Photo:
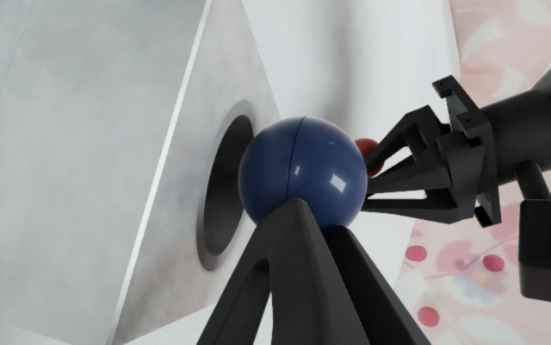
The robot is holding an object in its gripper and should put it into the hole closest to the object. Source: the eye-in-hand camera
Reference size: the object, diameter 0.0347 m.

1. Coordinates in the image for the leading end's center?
(242, 173)
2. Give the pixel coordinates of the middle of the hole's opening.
(232, 185)
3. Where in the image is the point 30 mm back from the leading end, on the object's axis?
(348, 185)
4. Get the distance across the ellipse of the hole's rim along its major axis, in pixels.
144 px
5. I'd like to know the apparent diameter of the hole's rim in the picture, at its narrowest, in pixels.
41 px
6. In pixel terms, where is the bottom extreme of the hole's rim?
(217, 255)
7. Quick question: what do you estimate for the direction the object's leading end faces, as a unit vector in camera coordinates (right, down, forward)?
[-0.96, -0.10, 0.26]
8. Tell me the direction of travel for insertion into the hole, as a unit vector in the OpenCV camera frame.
[-0.97, -0.19, 0.17]
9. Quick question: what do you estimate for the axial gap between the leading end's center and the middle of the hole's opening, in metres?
0.0022 m
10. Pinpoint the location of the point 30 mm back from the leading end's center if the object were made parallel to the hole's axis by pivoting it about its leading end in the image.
(347, 195)
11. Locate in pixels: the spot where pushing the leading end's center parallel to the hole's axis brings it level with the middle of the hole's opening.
(235, 172)
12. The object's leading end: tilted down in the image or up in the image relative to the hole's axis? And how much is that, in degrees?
Down, 4.7°
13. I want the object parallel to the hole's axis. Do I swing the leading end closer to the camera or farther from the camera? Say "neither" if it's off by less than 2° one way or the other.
Closer
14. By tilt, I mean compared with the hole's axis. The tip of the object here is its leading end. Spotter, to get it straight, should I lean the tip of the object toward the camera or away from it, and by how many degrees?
Toward the camera, 5.1°
